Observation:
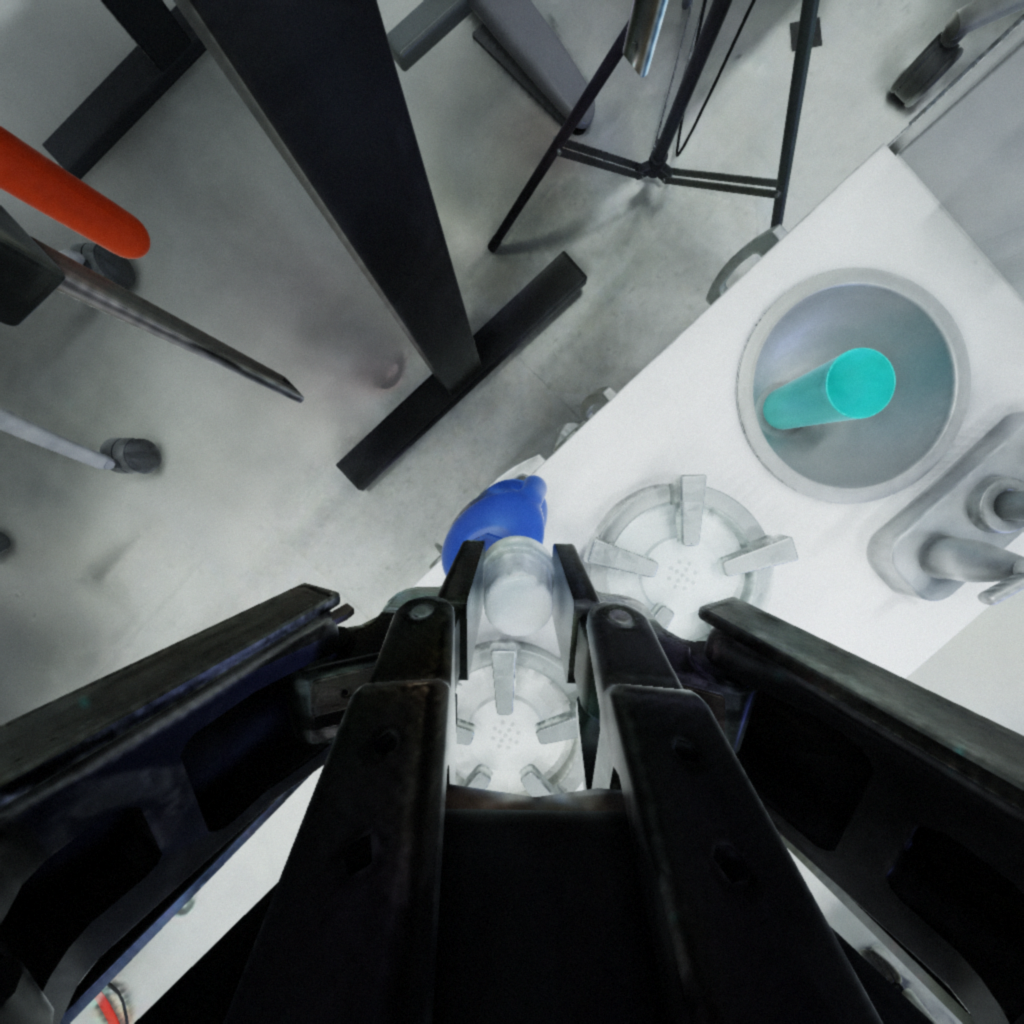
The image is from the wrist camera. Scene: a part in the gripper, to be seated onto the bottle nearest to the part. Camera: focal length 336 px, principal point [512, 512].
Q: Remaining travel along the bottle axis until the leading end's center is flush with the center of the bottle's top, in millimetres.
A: Can't tell exactly from nearly end-on: about 12 to 26 mm. A side view would settle it.
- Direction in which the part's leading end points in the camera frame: [0.00, -0.29, 0.96]
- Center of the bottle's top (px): [488, 558]
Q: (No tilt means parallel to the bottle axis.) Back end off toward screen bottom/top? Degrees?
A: Toward screen bottom, 14°
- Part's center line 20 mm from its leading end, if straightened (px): [518, 584]
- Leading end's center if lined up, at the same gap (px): [483, 570]
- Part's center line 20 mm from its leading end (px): [518, 600]
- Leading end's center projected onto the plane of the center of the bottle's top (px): [516, 557]
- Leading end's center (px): [517, 568]
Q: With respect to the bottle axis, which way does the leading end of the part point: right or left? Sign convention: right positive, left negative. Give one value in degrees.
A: 0
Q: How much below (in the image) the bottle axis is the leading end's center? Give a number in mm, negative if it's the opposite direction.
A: -1
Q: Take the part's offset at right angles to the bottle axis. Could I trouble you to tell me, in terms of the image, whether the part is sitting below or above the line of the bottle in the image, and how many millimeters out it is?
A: Above, 1 mm
